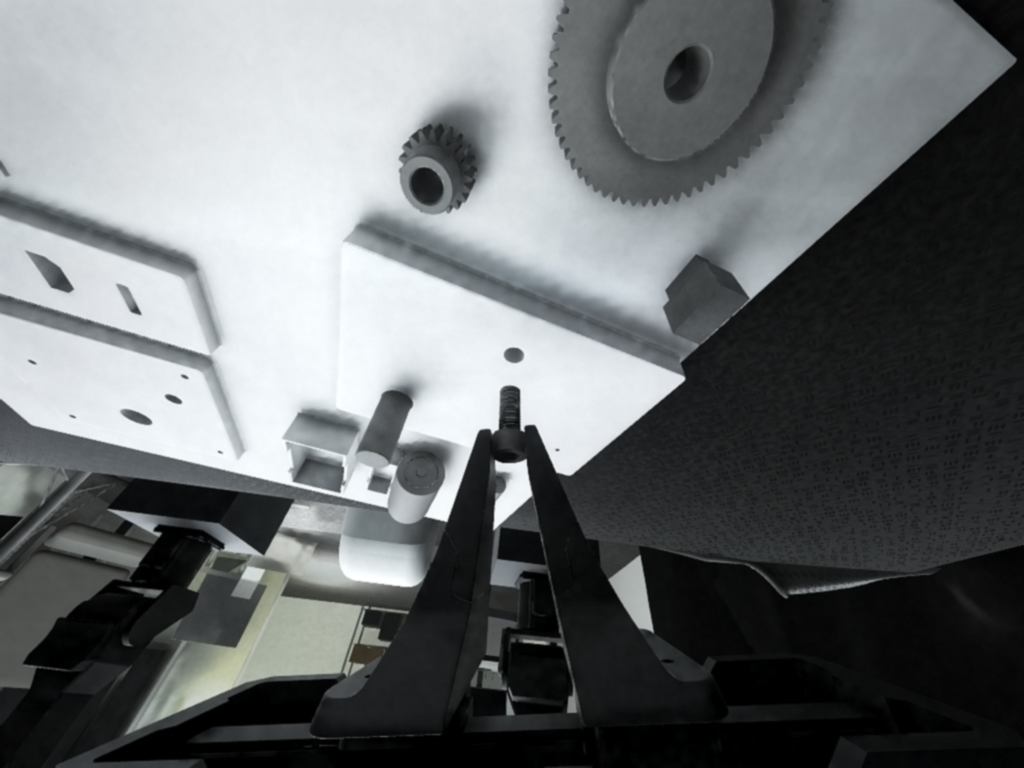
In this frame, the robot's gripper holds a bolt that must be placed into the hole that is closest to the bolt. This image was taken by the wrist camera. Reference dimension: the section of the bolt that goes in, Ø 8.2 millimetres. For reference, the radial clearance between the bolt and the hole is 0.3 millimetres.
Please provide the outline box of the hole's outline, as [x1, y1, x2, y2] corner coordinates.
[504, 347, 524, 362]

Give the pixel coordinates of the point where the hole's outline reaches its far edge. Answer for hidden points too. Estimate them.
(513, 362)

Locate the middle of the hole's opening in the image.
(514, 355)

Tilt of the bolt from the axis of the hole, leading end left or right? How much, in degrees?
left, 4.9 degrees

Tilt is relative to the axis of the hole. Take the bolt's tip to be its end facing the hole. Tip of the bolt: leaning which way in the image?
Left

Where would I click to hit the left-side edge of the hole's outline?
(503, 354)

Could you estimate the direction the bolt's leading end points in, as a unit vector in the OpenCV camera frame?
[0.01, -0.81, 0.59]

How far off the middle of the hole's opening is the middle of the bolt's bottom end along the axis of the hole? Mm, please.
21 mm

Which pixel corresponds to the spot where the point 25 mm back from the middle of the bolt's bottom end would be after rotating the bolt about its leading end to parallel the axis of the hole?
(504, 443)

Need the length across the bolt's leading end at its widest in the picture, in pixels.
20 px

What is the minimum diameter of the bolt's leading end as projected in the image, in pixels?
12 px

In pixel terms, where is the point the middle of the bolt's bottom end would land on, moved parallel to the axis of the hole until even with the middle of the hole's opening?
(514, 355)

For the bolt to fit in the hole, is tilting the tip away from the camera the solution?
Yes

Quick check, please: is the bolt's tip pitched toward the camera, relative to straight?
Yes
